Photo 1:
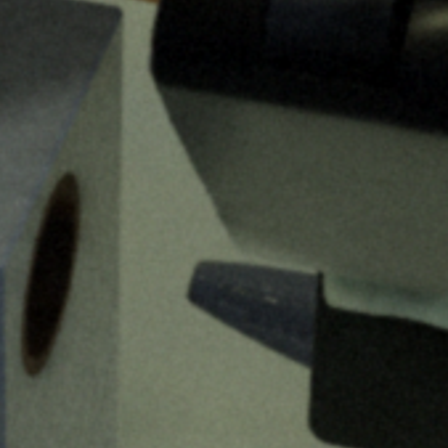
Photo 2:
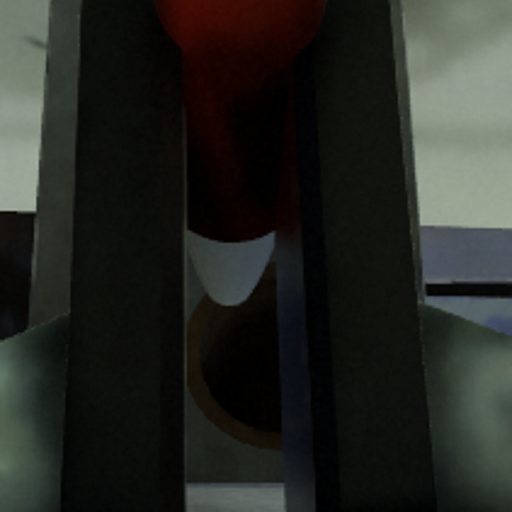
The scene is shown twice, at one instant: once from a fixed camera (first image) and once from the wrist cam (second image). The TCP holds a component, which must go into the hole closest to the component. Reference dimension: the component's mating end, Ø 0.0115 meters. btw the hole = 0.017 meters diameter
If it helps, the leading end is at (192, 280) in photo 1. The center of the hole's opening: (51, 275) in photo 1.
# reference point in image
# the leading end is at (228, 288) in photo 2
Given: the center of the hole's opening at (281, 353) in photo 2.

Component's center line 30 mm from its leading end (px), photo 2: (235, 72)
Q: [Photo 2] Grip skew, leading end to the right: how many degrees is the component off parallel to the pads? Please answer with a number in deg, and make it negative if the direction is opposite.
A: 0
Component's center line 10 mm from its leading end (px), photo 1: (288, 310)
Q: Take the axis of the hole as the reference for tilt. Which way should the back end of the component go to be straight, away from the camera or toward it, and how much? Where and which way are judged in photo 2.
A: Toward the camera, 9 degrees.
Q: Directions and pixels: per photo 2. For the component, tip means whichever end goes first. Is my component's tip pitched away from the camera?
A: No.
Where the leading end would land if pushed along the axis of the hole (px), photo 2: (227, 334)
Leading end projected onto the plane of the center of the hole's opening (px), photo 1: (66, 256)
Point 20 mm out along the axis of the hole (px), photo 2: (293, 280)
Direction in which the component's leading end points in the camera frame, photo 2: [-0.06, 0.52, 0.85]
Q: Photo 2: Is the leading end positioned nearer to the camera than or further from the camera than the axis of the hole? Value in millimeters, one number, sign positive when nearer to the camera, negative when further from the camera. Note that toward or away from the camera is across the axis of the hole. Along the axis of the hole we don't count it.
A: -1.5
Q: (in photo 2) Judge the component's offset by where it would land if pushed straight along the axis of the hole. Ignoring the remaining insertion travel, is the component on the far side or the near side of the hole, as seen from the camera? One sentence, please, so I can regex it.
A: It is on the far side.
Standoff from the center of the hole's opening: 12.9 mm
